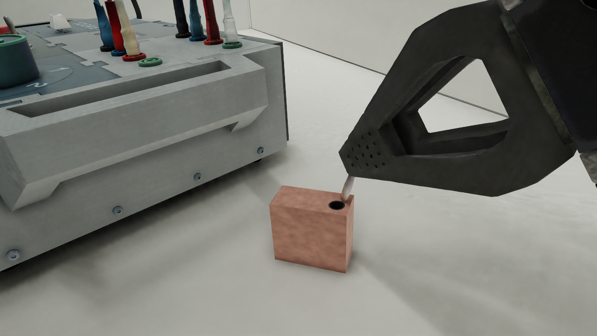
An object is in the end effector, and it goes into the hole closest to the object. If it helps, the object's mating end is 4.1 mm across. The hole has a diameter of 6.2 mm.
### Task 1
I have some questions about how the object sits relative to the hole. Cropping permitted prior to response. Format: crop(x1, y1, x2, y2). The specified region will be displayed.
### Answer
crop(290, 140, 390, 240)
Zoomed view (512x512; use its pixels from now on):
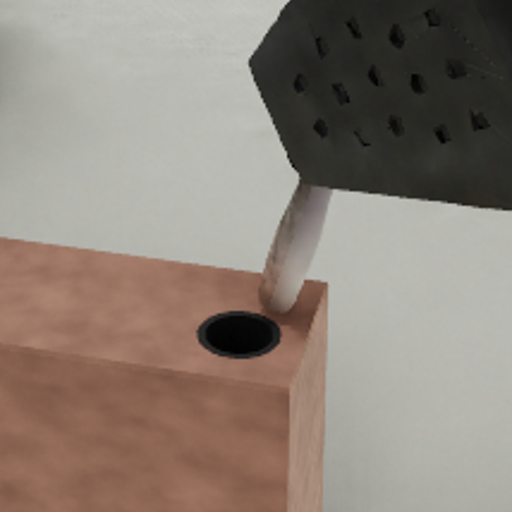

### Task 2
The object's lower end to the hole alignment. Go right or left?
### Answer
left

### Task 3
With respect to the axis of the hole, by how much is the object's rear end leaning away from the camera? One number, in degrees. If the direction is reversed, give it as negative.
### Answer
0

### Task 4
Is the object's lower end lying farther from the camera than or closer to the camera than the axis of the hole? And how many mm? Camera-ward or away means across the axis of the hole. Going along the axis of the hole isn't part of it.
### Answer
farther, 4 mm

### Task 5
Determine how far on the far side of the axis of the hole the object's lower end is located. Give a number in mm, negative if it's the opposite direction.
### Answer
4

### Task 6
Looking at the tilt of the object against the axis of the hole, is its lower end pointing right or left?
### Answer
left

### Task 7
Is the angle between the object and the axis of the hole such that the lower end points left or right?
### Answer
left

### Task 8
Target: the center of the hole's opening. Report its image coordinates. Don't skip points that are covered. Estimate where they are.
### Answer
[239, 334]

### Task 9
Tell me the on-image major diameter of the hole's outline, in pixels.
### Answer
68 px

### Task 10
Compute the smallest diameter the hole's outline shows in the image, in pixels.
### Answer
38 px

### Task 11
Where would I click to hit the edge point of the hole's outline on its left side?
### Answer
[204, 333]

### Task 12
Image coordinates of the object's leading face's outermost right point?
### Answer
[292, 310]

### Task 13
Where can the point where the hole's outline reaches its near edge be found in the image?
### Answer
[238, 354]

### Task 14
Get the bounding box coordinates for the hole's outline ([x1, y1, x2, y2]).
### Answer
[205, 315, 273, 353]

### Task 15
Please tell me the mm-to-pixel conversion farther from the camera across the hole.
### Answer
6.3

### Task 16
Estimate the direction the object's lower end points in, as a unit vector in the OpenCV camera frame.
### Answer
[-0.19, 0.84, 0.50]

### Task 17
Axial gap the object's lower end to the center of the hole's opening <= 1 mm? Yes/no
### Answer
yes

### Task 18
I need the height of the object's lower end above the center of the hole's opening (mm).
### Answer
1 mm

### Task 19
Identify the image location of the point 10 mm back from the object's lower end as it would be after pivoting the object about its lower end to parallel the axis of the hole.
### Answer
[274, 214]

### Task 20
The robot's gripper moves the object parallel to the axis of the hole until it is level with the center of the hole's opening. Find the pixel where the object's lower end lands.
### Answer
[273, 313]
